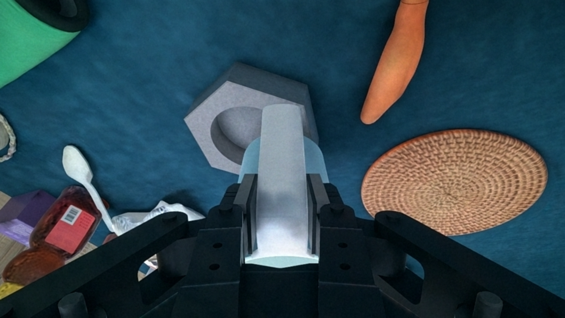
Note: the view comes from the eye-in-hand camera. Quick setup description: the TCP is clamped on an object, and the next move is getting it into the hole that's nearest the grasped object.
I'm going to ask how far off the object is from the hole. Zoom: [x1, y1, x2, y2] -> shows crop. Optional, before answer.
[160, 60, 400, 300]
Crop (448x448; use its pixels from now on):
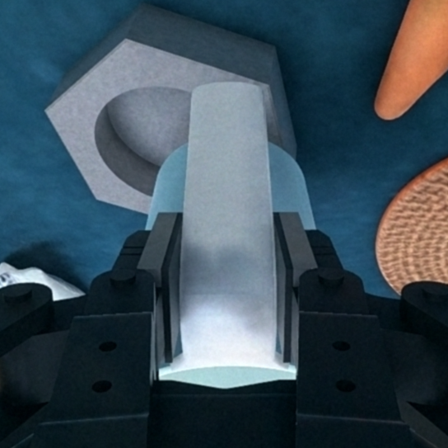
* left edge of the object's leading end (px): (157, 176)
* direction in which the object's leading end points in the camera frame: [0.00, -0.71, 0.70]
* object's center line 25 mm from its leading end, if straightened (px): (221, 231)
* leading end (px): (230, 186)

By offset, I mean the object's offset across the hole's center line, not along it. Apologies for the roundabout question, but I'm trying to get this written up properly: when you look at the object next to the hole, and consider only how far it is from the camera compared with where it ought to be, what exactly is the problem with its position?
It's too far from the camera

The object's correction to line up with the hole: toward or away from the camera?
Toward
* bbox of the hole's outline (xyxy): [94, 86, 249, 202]

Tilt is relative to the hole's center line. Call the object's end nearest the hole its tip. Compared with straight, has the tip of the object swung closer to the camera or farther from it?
farther

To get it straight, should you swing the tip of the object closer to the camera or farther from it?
closer

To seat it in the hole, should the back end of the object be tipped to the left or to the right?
left

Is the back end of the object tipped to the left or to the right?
right
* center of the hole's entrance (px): (171, 150)
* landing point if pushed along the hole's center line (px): (232, 176)
